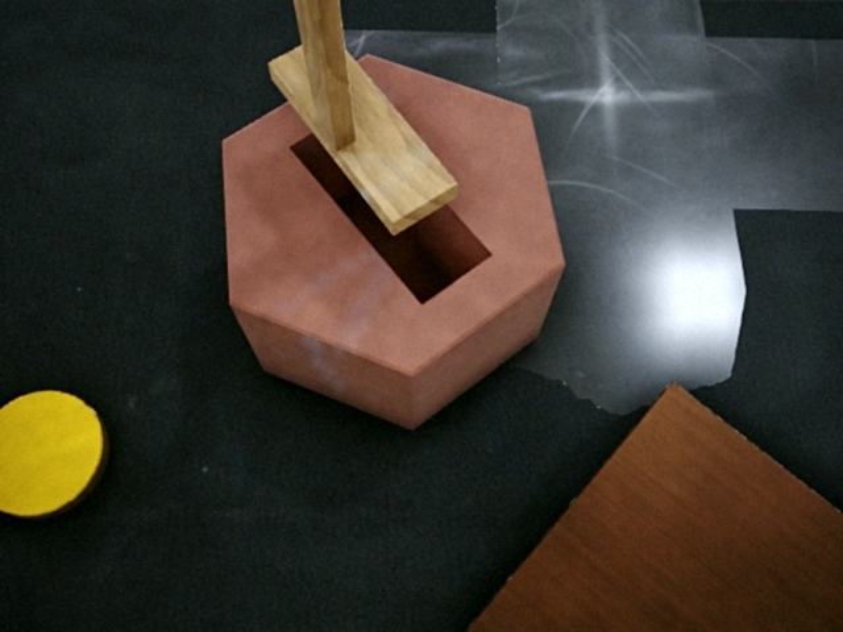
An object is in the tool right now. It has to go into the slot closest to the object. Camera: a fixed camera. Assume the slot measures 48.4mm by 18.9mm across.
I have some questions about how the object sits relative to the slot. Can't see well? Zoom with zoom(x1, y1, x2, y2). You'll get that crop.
zoom(120, 0, 640, 520)
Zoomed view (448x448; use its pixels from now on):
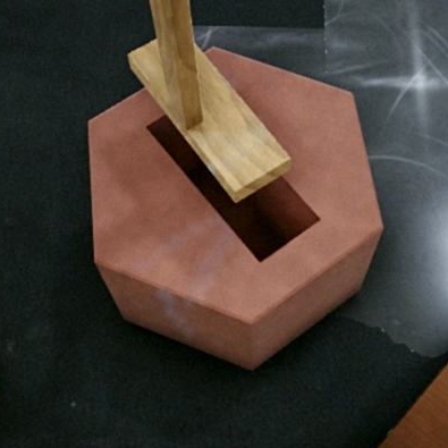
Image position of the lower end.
[207, 117]
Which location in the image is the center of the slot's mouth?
[230, 171]
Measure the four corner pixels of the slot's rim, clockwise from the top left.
[145, 126], [204, 90], [321, 219], [259, 262]
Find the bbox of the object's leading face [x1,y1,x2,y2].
[130, 40, 290, 203]
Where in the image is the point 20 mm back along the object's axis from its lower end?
[200, 58]
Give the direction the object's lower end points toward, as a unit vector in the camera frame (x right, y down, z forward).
[0.00, 0.39, 0.92]
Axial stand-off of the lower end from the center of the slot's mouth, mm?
19.1 mm
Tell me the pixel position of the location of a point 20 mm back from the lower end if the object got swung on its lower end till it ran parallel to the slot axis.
[201, 58]
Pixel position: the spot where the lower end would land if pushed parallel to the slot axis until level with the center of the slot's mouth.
[212, 162]
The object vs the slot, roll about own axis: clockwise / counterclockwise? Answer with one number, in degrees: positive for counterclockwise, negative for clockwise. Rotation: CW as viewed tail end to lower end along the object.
-3
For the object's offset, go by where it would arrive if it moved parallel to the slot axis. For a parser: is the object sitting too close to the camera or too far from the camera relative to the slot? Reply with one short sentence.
It is too far from the camera.
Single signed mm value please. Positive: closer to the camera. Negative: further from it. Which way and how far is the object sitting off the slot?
-3.1
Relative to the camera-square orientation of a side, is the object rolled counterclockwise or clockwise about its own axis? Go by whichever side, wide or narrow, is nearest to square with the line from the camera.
Counterclockwise
